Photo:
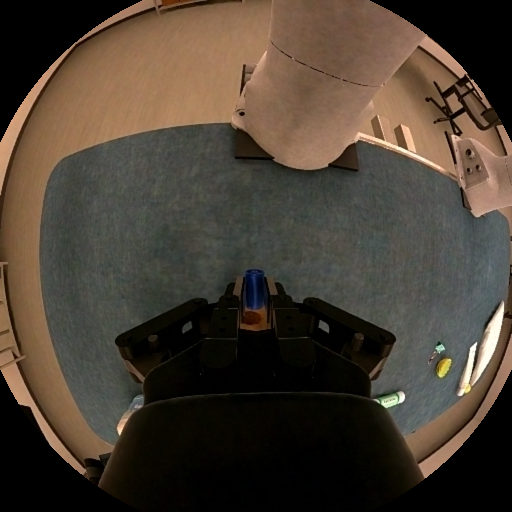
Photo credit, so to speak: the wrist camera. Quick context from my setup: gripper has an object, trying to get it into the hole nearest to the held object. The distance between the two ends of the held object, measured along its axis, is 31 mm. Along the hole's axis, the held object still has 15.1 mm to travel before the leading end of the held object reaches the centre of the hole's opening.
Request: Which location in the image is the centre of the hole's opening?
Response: [250, 317]

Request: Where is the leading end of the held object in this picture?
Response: [254, 306]

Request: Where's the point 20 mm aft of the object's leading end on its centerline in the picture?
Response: [254, 284]

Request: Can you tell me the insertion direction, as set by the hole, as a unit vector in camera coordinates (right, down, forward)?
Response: [-0.06, 0.94, 0.33]

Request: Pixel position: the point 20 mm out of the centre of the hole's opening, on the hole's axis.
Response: [251, 299]

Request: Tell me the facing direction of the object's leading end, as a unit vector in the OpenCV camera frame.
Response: [0.00, 0.98, 0.19]

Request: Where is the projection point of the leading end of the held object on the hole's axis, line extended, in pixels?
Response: [251, 304]

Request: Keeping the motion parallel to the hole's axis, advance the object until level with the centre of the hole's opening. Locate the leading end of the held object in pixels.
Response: [253, 319]

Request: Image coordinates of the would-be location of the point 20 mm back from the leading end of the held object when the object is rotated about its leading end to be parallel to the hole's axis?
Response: [256, 285]

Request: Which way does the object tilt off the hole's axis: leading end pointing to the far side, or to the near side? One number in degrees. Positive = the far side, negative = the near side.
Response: -8

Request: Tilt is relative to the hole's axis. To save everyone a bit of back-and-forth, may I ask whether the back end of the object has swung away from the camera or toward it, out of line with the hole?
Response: Away

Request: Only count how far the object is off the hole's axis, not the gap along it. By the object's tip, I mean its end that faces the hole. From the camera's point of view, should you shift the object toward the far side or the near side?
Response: The far side

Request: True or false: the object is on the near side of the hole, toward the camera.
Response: True

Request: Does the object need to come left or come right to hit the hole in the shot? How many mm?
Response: Left, 3.3 mm

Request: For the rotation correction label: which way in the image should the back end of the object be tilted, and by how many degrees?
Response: Right, 4°

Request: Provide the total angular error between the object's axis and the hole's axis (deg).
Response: 9
